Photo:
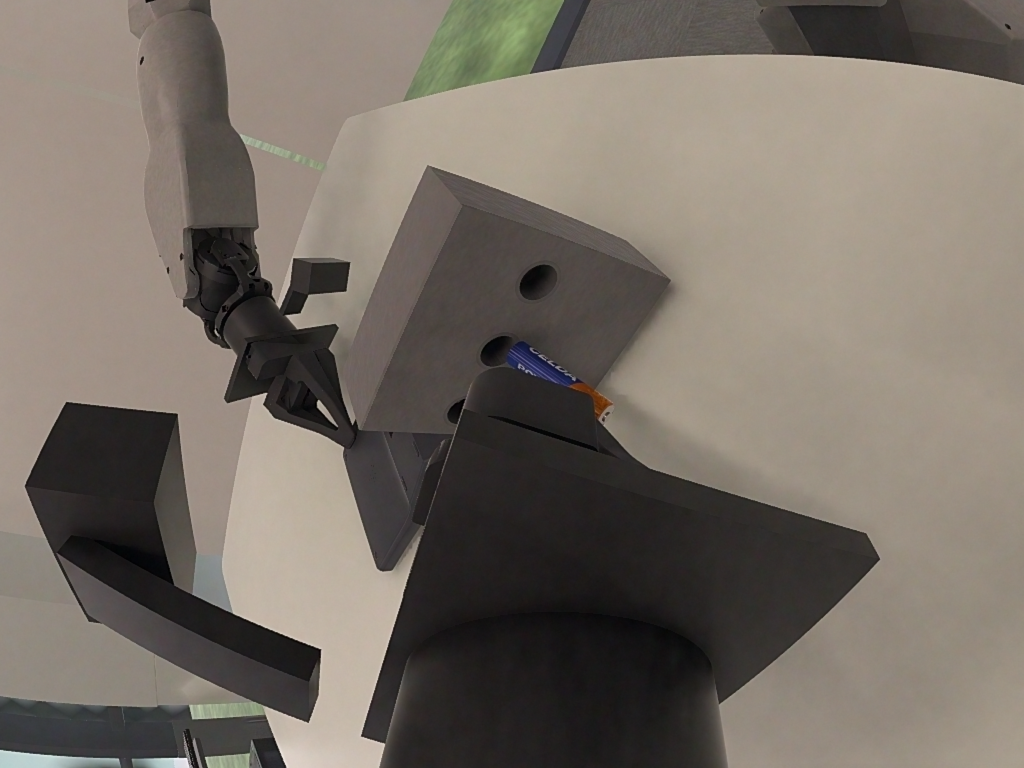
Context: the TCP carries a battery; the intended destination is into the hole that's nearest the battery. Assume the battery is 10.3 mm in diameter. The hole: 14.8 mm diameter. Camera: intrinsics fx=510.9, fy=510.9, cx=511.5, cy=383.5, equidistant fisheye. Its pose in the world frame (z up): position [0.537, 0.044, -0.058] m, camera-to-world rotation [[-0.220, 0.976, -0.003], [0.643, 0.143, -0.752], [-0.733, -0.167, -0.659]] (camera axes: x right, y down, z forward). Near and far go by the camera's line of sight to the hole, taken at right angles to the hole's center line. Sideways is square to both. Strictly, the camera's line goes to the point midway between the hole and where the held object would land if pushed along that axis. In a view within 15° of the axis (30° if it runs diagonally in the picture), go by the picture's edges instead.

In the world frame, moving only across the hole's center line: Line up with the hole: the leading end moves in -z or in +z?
+z
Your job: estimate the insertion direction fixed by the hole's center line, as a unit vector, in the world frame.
[-0.56, -0.83, 0.00]
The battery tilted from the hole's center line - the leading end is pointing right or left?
left
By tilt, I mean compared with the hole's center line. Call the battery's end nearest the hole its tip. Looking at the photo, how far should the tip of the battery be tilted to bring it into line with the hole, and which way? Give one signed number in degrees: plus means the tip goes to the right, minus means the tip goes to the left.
18°
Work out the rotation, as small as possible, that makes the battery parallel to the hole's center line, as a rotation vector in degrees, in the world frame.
[12, -8, -12]
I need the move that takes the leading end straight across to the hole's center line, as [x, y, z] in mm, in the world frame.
[2.8, -1.9, 4.3]
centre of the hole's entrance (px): (498, 351)
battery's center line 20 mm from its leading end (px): (554, 379)
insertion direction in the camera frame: [-0.41, -0.67, 0.62]
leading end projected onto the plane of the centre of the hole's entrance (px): (512, 347)
